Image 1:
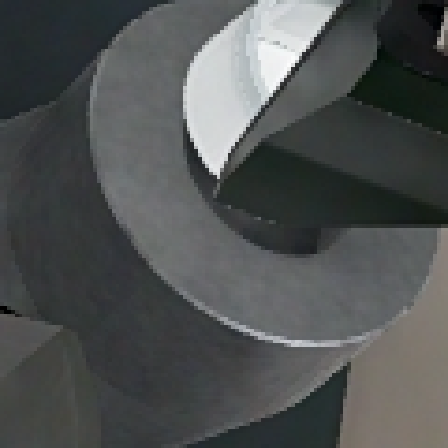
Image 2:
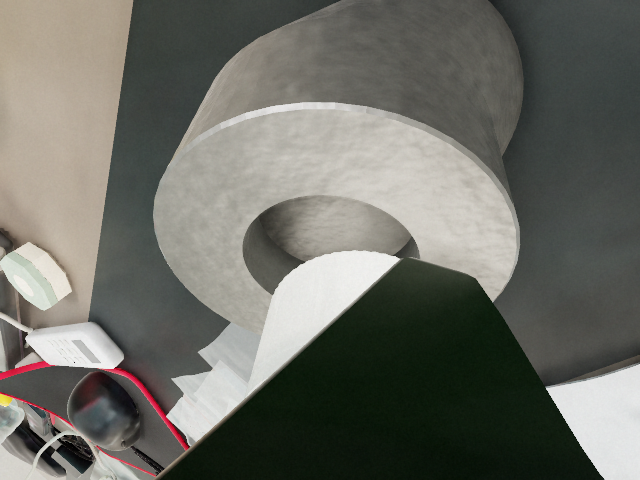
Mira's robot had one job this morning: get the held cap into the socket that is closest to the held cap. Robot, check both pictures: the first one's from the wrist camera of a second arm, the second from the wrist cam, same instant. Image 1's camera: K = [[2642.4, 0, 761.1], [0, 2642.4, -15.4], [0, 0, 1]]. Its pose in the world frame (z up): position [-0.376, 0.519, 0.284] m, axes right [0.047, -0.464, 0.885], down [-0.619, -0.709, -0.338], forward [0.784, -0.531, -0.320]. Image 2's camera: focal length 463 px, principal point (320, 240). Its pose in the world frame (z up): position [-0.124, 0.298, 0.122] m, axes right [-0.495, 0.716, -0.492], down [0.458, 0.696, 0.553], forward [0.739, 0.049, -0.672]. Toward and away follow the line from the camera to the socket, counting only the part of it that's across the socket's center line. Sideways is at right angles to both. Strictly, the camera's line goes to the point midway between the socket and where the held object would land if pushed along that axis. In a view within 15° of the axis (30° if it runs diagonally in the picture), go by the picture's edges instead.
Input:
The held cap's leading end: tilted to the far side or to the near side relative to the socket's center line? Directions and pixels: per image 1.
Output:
Far side
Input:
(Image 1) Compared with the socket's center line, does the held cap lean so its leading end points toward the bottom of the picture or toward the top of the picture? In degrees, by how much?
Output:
4.6° up
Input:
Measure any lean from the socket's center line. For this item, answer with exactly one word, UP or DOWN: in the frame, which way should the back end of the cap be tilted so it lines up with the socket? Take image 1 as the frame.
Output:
UP
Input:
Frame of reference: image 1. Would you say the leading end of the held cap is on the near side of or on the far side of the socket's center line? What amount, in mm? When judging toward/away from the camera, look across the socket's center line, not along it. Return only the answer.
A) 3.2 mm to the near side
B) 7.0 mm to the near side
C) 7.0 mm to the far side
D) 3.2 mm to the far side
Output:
A
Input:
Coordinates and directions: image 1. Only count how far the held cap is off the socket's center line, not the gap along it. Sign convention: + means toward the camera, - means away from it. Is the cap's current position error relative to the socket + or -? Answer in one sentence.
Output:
The error is +.
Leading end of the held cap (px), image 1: (265, 122)
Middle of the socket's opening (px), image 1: (273, 164)
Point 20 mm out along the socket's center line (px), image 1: (337, 103)
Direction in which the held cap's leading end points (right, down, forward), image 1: [-0.64, 0.43, 0.64]
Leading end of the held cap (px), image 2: (359, 314)
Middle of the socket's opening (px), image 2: (330, 263)
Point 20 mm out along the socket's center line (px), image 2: (317, 363)
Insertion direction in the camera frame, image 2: [0.11, -0.73, 0.67]
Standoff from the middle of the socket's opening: 8.8 mm
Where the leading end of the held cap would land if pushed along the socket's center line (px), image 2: (362, 274)
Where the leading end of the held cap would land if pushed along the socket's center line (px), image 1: (237, 149)
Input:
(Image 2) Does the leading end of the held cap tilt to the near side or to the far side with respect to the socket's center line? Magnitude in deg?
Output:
6.4° to the far side
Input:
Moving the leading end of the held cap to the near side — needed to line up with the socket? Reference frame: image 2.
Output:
Yes
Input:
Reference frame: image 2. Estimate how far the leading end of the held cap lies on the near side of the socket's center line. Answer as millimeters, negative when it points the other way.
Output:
-2.3
